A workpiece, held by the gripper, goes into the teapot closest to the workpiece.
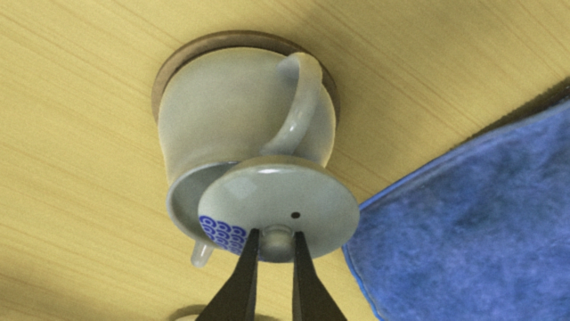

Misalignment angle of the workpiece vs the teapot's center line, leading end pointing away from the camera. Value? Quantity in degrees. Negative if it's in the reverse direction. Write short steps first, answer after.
Leading end at [279, 196]
20 mm back along its center line: [278, 237]
If it were straight, that would be at [278, 237]
The difference has a component of 0.1 px farther from the camera
At about 1.52 px/mm, that's 0.1 / 1.52 = 0.1 mm
Its tail end leans asin(0.1 / 20) = 0° that way
Final answer: 0

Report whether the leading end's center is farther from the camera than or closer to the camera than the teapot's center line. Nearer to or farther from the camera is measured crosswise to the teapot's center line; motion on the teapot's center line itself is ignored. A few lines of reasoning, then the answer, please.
Leading end at [279, 196], teapot at [239, 211]
Gap along the axis ≈ 0.9 mm
Pushed straight in, it lands at [279, 194]
Its miss has a component of 19.1 px closer to the camera
Scale that way ≈ 1.5 px/mm
Offset = 19.1 / 1.5 = 12.7 mm
Final answer: closer
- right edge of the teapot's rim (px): [308, 215]
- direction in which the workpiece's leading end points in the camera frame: [0.02, -0.74, 0.68]
